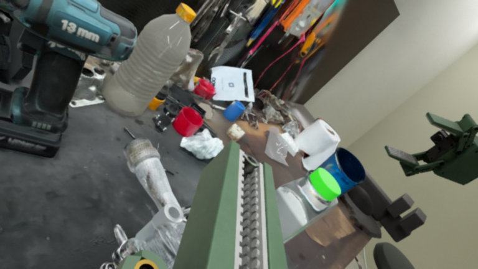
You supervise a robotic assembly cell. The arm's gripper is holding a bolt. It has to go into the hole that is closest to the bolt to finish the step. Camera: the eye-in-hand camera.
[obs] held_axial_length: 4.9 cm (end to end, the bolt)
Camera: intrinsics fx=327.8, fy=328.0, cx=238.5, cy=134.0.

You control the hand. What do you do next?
Shift the bolt 8.3 mm up in the image and 2.7 mm toward the camera. Then guide it straight in.

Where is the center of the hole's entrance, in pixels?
[174, 212]

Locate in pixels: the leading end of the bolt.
[189, 220]

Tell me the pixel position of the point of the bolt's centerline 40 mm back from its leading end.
[239, 172]

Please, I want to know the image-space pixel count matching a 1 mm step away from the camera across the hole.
1.4

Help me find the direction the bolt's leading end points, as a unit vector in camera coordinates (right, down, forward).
[-0.63, 0.66, 0.42]

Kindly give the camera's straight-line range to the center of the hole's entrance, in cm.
17.3 cm

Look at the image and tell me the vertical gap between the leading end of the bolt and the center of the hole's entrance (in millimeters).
1.5 mm

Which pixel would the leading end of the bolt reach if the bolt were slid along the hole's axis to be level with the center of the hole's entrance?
[188, 221]

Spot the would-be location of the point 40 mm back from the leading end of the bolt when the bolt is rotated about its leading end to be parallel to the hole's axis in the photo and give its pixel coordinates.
[240, 173]
